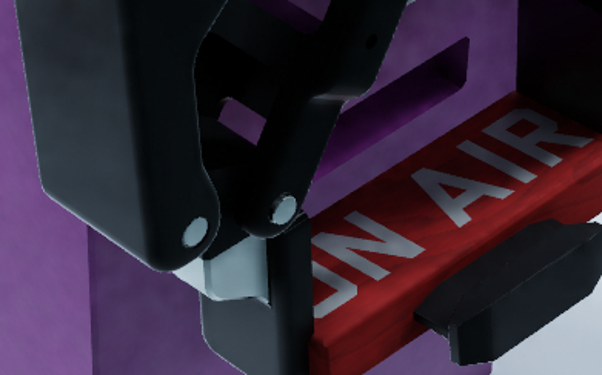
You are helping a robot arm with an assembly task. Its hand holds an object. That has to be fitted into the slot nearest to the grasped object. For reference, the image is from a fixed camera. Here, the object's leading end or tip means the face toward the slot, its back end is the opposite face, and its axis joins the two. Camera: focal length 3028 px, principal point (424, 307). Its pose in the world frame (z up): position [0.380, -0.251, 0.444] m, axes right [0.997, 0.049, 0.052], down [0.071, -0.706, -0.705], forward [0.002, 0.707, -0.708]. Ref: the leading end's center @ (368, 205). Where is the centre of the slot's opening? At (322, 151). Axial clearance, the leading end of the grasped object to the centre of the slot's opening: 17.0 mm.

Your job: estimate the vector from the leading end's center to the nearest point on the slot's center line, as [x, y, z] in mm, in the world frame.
[3.4, 3.8, -1.9]
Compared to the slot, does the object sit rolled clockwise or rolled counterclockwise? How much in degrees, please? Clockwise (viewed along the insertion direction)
0°
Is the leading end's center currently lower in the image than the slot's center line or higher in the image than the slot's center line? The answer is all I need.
lower
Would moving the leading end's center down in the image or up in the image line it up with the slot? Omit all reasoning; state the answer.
up
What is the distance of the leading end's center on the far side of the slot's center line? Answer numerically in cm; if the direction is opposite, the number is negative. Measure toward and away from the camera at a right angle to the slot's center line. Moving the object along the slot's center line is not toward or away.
-0.46
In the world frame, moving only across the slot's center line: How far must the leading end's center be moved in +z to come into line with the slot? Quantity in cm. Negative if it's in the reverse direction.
-0.19
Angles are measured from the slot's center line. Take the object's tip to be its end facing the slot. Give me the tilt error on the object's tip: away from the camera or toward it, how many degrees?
Away from the camera, 8°
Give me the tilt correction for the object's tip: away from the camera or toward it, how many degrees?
Toward the camera, 8°
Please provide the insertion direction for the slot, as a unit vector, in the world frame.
[-0.75, 0.67, 0.00]
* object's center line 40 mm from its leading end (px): (536, 296)
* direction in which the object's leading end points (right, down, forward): [-0.71, -0.40, 0.58]
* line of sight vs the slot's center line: 59°
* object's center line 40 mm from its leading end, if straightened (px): (536, 326)
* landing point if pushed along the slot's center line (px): (301, 156)
